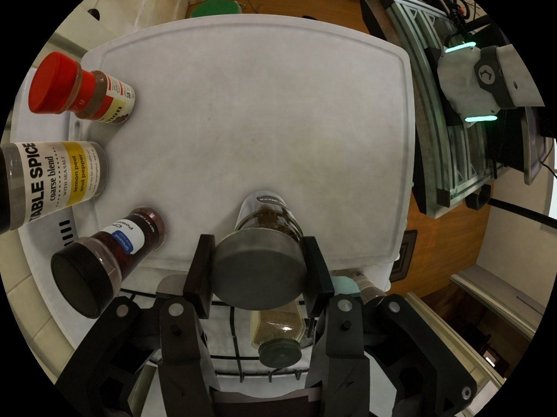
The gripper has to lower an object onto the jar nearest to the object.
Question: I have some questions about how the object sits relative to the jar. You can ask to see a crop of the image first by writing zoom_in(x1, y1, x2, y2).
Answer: zoom_in(160, 190, 320, 350)
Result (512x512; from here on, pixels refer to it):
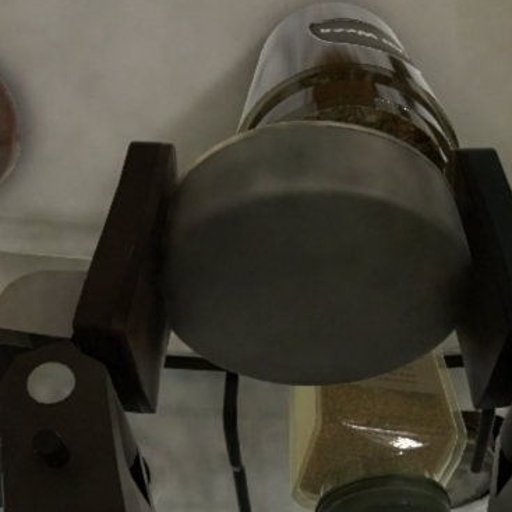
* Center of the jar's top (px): (351, 207)
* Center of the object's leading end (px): (312, 238)
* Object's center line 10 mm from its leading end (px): (314, 288)
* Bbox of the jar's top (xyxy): [235, 97, 464, 300]
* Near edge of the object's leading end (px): (298, 118)
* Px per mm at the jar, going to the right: 6.0
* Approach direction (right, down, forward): [-0.11, -0.24, 0.96]
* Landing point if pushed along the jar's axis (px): (311, 208)
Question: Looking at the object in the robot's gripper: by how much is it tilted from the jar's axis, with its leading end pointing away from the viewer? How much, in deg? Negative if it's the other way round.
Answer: -16
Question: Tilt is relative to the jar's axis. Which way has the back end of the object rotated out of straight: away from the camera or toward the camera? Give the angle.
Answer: Away from the camera, 16°
